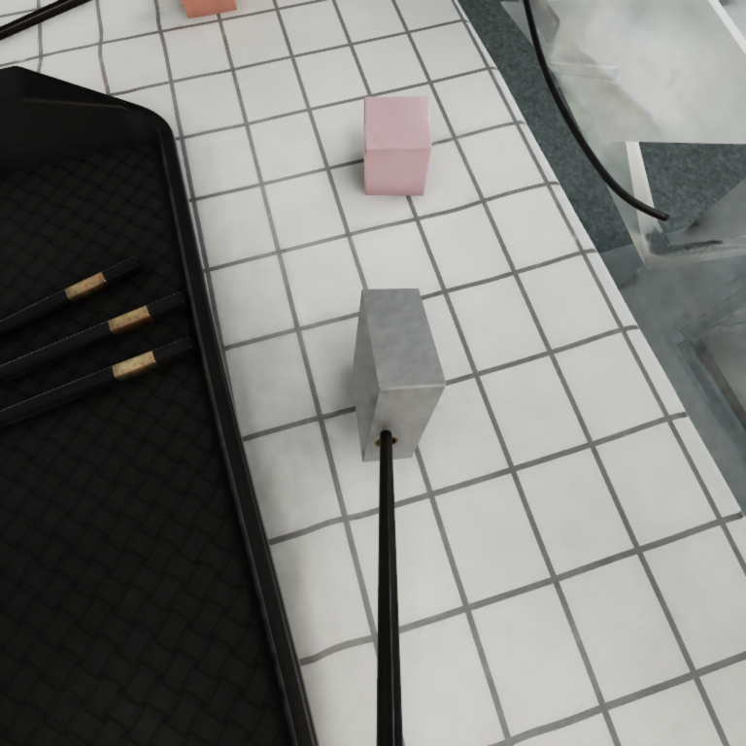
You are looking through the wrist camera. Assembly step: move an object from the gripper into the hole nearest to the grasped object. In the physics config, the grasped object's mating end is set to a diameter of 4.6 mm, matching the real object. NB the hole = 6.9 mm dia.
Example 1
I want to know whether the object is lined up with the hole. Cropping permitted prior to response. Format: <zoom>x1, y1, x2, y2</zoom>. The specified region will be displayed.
<zoom>310, 370, 440, 500</zoom>
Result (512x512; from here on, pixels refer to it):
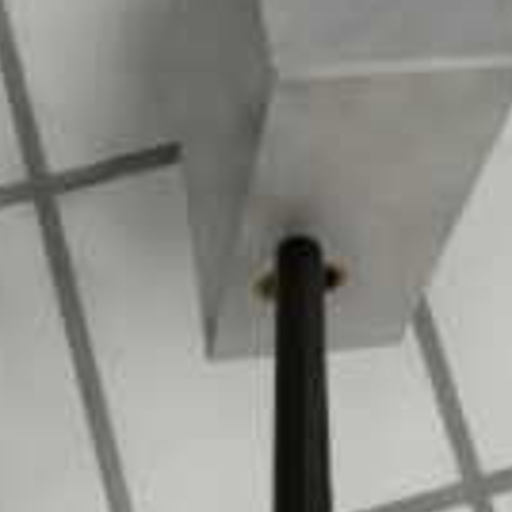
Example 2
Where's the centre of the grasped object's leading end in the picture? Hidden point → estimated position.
[299, 243]
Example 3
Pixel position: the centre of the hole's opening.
[300, 283]
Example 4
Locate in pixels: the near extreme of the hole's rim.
[297, 267]
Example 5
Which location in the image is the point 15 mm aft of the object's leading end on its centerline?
[301, 407]
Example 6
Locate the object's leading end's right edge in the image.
[322, 242]
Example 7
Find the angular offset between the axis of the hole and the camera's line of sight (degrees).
66°
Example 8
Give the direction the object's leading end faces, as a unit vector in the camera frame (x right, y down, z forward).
[0.01, -0.79, 0.62]
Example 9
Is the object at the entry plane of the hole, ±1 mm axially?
Yes
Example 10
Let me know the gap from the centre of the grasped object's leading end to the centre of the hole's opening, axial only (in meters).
0.0004 m
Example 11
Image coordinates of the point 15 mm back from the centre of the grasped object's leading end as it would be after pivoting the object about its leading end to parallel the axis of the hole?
[328, 411]
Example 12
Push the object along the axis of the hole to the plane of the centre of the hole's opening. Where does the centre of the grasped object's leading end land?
[298, 239]
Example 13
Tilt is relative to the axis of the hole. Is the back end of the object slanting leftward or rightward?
It slants leftward.
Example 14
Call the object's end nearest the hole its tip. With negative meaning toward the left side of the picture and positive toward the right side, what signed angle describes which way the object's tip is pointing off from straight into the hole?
+8°
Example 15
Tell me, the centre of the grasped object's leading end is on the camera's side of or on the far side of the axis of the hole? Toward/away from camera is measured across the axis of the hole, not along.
Camera's side
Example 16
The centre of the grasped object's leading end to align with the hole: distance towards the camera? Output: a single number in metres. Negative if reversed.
-0.0092
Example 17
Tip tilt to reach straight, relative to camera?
5° toward the camera.
